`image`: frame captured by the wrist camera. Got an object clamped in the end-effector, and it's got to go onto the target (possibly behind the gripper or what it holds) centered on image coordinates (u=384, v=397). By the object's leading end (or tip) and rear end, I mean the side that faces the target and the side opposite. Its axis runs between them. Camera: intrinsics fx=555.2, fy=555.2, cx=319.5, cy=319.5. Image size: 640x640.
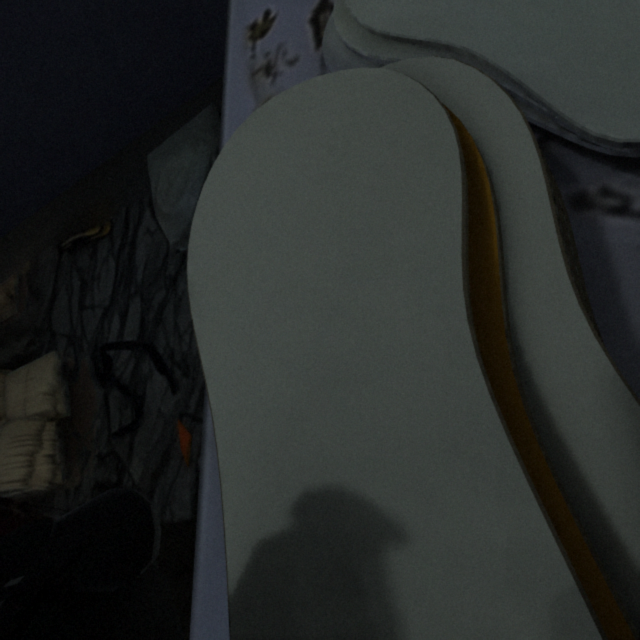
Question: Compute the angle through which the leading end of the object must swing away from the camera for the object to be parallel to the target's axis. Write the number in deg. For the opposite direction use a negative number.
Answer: -1
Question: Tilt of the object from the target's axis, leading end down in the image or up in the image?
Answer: Down
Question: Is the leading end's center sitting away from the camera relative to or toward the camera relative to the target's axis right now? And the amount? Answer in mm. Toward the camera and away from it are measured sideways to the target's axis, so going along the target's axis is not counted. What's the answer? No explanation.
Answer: Away, 4.6 mm
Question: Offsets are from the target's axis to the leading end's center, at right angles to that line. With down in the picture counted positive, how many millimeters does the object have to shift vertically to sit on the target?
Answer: 3.0 mm
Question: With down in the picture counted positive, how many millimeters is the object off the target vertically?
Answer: -3.0 mm
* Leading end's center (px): (332, 356)
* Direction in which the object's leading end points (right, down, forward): [0.39, 0.51, 0.76]
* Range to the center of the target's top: 13.3 cm
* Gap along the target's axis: 20.0 mm
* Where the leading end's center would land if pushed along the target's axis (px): (375, 378)
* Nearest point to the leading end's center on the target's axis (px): (342, 377)
